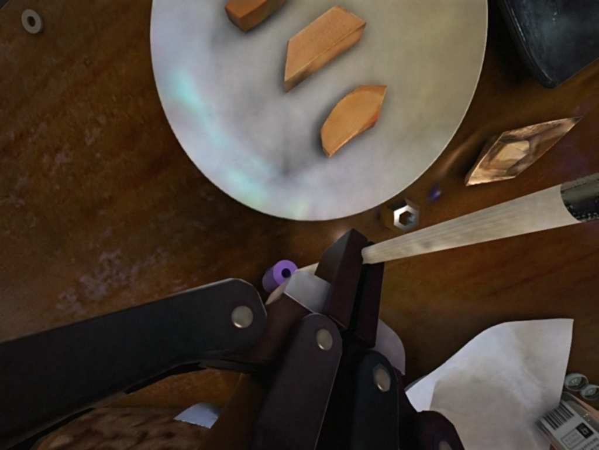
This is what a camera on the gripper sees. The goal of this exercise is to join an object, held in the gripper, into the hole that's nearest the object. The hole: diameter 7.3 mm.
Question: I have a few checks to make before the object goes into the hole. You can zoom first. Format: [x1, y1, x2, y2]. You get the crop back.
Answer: [230, 230, 330, 330]
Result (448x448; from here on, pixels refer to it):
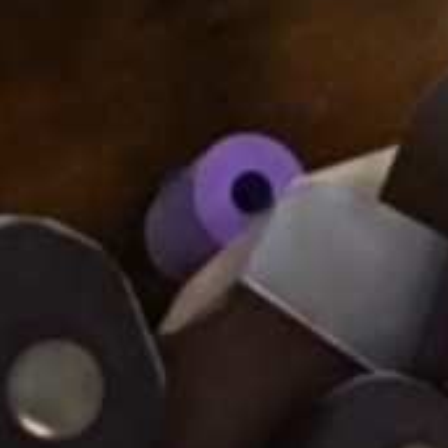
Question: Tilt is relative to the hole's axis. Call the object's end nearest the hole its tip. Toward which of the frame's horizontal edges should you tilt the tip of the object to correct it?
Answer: Toward the bottom edge
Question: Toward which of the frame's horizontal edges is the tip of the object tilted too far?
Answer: Toward the top edge
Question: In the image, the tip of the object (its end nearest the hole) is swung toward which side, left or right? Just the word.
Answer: right
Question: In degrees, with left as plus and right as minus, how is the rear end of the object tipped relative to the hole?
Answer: +3°
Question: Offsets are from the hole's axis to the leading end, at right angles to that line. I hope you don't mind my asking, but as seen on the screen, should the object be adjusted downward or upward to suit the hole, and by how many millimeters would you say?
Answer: Upward, 2.4 mm
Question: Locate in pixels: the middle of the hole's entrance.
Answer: (251, 192)
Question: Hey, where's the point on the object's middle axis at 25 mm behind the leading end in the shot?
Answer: (313, 194)
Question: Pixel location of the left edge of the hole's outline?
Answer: (231, 190)
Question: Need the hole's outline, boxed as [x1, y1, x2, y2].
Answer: [231, 171, 272, 214]
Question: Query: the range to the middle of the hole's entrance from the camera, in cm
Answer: 17.8 cm
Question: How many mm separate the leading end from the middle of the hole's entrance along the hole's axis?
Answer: 1.8 mm
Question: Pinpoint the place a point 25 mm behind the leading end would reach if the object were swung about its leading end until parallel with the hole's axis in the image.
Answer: (321, 172)
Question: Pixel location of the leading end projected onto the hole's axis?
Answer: (255, 190)
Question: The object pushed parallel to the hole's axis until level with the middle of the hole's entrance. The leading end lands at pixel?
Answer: (265, 207)
